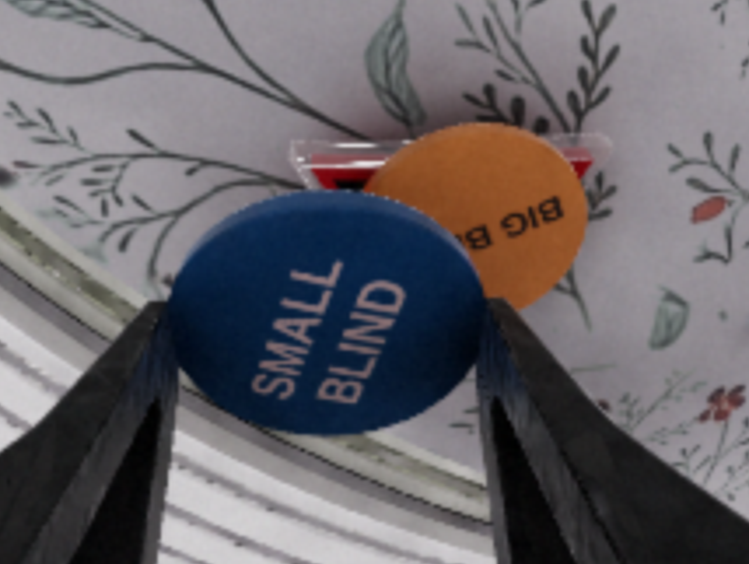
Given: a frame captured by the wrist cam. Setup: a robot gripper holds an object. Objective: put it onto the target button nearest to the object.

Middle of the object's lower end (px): (327, 317)
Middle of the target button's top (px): (473, 240)
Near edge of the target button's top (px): (463, 135)
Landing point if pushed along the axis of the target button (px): (330, 218)
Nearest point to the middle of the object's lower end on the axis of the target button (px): (503, 338)

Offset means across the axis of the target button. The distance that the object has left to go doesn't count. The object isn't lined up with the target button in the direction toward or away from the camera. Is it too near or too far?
Too near

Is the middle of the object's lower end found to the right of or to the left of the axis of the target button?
Left

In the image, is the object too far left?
Yes

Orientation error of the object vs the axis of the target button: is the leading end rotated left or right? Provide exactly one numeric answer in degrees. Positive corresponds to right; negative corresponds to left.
-1
